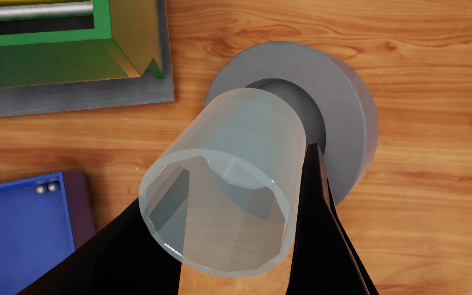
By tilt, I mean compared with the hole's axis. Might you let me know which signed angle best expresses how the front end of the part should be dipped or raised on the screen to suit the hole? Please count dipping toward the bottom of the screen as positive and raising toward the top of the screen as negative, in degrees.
+22°
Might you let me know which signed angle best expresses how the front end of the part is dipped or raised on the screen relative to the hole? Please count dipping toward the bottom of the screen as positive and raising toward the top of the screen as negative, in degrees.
-22°
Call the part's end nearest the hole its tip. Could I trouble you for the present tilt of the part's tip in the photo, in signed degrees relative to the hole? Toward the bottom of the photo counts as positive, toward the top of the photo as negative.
-22°
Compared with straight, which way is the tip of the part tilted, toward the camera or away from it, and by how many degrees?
Away from the camera, 12°
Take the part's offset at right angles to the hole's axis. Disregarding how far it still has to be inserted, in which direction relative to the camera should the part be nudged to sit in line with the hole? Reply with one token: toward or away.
toward
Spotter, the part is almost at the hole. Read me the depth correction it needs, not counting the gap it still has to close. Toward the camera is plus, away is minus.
+5.8 mm
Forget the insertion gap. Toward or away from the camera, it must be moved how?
Toward the camera
